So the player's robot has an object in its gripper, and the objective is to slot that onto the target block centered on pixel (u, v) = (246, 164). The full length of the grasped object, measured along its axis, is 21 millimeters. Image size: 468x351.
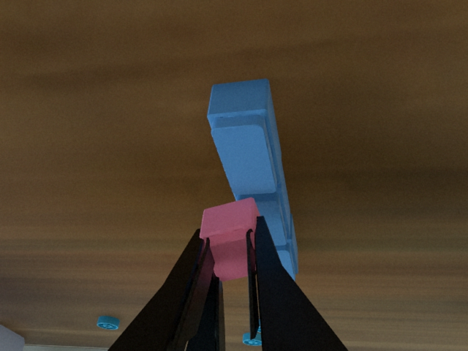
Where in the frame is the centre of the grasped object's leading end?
(236, 223)

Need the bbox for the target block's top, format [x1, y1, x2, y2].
[208, 124, 277, 195]

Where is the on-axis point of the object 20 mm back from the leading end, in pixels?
(234, 259)

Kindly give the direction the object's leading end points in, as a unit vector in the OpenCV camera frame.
[0.03, -0.52, 0.85]

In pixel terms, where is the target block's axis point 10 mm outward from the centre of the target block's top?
(244, 187)

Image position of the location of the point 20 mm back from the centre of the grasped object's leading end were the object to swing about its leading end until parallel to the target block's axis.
(231, 271)

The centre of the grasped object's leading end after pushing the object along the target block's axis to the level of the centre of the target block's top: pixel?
(237, 202)

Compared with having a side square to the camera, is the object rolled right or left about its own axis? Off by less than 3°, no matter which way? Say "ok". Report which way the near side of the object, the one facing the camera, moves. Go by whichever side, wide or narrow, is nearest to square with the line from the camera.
left

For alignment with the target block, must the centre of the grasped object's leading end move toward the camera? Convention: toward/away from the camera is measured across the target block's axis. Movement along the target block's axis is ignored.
yes

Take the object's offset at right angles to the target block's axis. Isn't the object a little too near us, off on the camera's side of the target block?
No

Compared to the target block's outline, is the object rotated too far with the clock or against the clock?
against

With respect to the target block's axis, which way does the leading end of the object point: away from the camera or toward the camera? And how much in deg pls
away, 21.5°

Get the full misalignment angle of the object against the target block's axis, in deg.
21.5°
